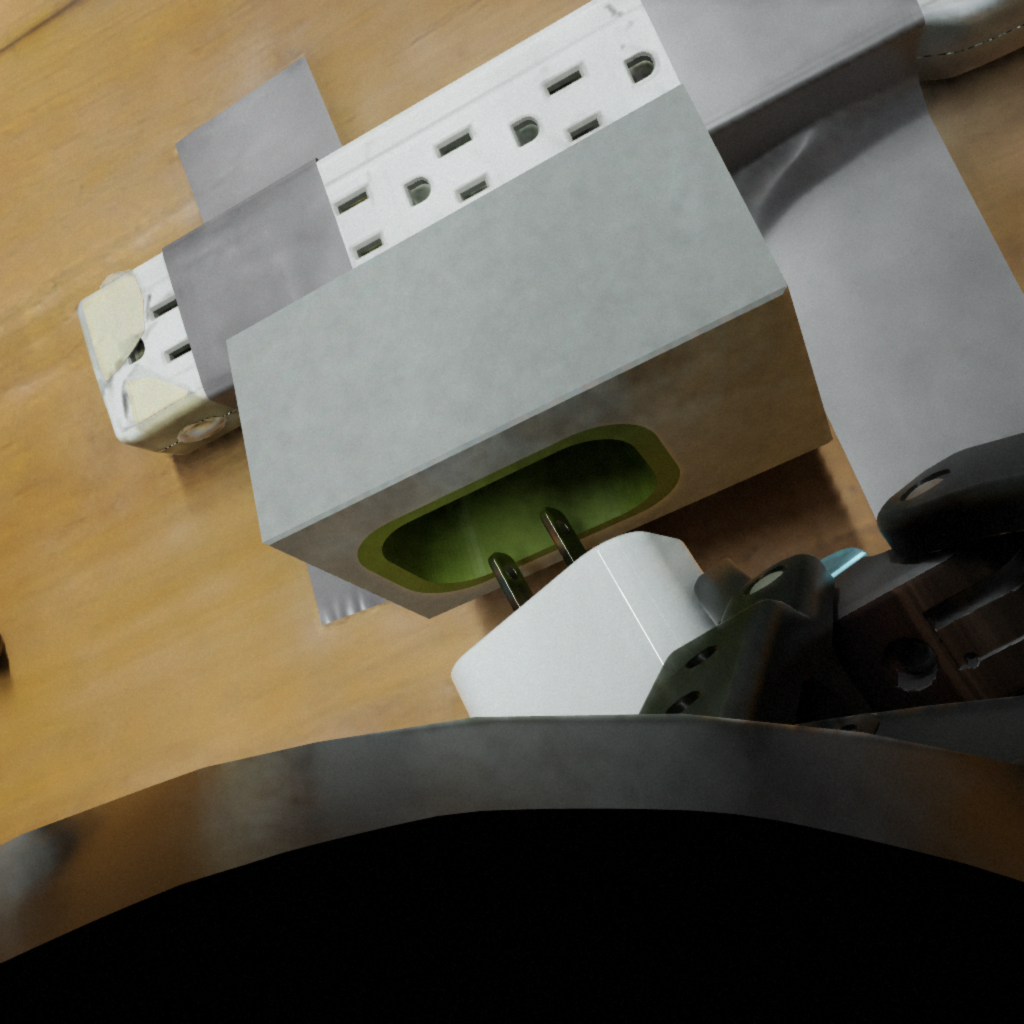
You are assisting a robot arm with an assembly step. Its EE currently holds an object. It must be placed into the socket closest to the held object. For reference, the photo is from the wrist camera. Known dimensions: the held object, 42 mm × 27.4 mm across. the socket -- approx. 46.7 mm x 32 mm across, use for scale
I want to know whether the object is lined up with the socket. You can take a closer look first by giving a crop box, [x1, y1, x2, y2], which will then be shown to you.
[240, 390, 720, 870]
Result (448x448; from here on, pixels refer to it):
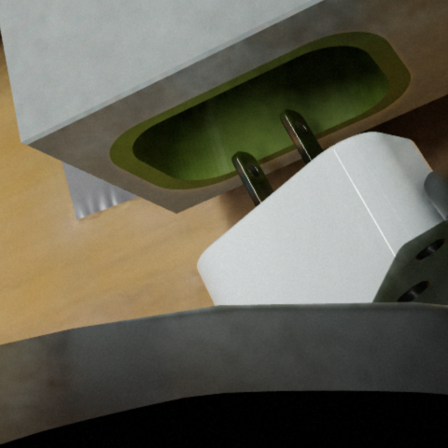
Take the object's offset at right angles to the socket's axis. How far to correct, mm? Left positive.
-1 mm
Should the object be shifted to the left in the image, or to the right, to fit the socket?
It should be shifted to the right.
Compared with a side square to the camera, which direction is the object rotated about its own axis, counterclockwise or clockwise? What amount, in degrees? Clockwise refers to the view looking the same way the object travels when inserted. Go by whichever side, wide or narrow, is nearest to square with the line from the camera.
Counterclockwise, 26.9°
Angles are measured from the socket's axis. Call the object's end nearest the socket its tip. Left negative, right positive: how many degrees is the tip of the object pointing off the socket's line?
-10.7°
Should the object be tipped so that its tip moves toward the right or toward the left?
Its tip should move toward the right.
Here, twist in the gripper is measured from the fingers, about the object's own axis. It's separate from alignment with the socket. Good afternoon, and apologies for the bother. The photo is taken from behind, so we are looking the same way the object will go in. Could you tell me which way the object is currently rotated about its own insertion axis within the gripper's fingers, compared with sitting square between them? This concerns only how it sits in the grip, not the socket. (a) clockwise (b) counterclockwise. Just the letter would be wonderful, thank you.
b
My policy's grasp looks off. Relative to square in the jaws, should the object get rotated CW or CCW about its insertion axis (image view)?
CW
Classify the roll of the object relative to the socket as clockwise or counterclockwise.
Counterclockwise
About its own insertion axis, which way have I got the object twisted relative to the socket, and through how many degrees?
Counterclockwise, through 15.5 degrees.
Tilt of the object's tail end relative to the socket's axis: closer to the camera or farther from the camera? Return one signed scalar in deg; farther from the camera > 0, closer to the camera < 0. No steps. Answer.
-1.0
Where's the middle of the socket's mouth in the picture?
[263, 119]
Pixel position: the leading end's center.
[263, 133]
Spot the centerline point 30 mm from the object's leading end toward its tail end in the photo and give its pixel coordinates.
[343, 274]
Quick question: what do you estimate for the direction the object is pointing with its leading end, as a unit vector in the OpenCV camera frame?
[-0.44, -0.78, 0.44]
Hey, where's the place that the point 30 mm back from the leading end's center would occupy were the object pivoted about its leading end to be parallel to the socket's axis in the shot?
[312, 287]
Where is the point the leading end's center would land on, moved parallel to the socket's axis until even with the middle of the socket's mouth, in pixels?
[259, 120]
